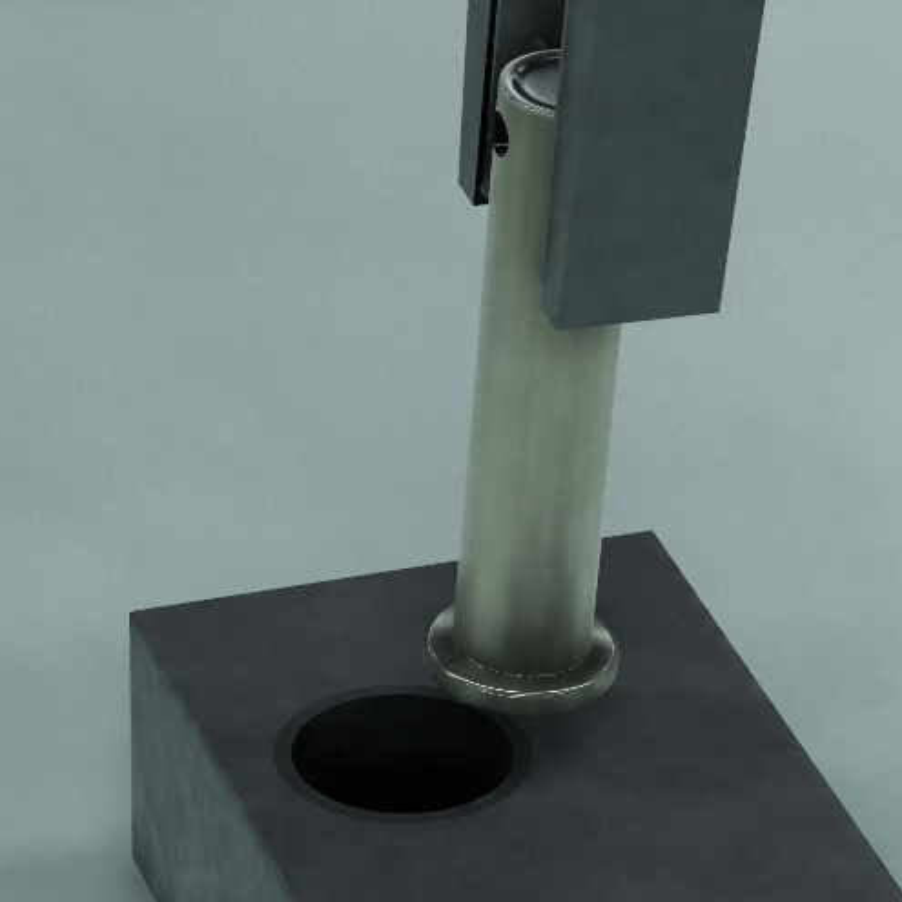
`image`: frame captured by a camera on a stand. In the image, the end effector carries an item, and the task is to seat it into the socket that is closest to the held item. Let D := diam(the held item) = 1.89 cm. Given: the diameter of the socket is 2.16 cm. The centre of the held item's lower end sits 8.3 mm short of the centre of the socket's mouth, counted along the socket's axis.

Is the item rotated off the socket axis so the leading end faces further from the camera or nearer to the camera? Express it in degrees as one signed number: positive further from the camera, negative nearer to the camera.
1
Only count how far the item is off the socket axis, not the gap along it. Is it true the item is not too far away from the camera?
No
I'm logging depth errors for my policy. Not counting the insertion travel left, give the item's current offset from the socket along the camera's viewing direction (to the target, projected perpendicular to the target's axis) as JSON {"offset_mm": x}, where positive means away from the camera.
{"offset_mm": 3}
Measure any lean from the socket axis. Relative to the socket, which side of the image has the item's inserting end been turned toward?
Left
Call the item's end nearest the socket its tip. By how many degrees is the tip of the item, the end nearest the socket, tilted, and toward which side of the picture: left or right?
3° to the left
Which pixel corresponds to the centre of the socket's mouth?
(402, 753)
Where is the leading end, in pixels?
(519, 664)
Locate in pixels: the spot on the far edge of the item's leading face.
(520, 612)
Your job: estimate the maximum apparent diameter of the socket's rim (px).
222 px
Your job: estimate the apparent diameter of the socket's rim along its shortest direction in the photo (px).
119 px
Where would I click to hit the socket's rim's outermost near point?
(400, 813)
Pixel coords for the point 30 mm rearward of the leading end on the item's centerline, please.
(543, 396)
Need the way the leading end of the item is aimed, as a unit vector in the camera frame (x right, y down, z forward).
[-0.06, 0.82, 0.57]
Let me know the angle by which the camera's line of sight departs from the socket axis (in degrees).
58 degrees
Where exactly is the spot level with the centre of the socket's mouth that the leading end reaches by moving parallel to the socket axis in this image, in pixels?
(517, 736)
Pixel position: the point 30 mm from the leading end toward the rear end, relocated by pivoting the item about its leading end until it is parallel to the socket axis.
(526, 392)
